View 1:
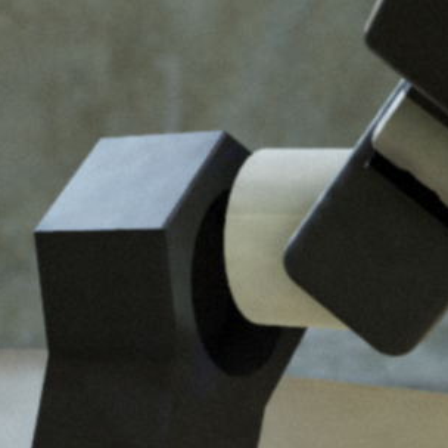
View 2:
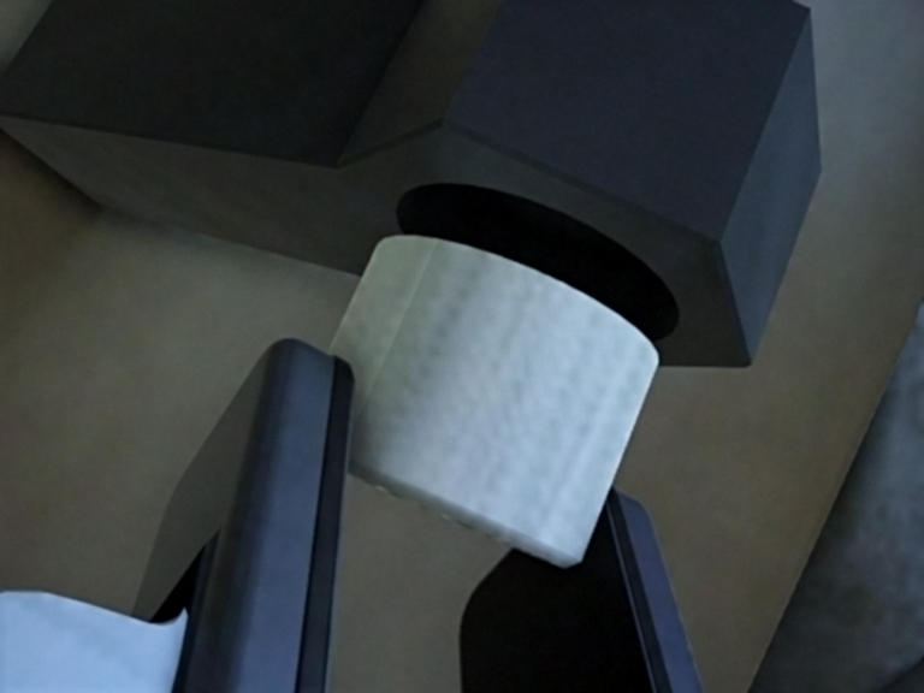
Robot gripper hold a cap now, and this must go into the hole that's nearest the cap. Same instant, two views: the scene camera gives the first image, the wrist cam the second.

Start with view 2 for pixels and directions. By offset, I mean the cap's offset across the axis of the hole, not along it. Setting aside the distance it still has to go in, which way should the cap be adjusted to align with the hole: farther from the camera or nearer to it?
Farther
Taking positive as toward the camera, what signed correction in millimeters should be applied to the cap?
-9.1 mm
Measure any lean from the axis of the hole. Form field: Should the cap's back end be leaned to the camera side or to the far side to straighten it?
The back end should be leaned 4° to the camera side.
